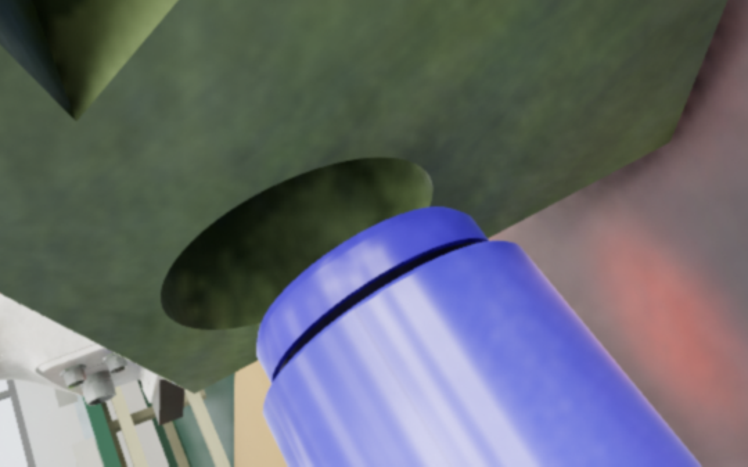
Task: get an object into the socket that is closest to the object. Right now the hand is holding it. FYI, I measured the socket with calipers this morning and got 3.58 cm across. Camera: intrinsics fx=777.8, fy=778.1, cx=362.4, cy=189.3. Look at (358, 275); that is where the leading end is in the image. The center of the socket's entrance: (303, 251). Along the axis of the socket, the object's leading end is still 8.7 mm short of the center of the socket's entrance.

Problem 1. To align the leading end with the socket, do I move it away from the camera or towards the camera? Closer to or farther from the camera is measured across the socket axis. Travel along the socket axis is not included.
Away
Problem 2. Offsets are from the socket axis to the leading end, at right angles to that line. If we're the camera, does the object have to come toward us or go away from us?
away from us
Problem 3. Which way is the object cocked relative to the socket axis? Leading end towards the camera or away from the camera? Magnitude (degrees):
1.0 degrees towards
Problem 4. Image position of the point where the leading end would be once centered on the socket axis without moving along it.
(333, 311)
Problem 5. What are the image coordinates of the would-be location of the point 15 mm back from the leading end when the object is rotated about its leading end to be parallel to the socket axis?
(422, 397)
